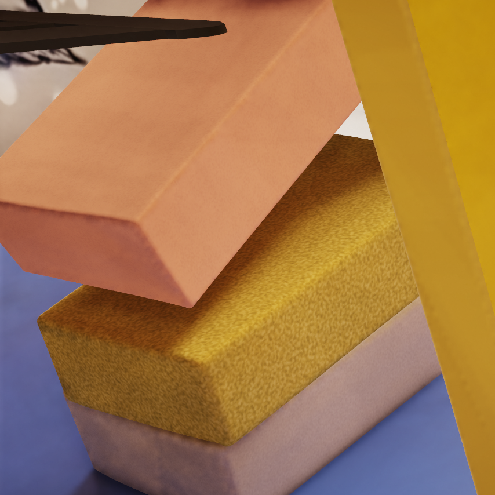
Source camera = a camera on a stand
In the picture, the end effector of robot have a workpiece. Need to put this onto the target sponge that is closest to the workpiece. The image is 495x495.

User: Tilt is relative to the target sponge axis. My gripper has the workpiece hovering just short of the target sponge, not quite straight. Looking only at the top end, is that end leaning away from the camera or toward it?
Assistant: Toward the camera.
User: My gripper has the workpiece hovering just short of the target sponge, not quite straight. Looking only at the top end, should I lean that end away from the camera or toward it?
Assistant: Away from the camera.
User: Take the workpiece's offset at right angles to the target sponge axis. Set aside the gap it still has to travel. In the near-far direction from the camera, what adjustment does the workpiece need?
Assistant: Move it nearer the camera.
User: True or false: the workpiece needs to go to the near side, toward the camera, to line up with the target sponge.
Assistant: True
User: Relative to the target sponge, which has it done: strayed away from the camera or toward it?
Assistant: away
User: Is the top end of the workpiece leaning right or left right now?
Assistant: Left
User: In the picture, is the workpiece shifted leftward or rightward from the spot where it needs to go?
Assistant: It's shifted leftward.
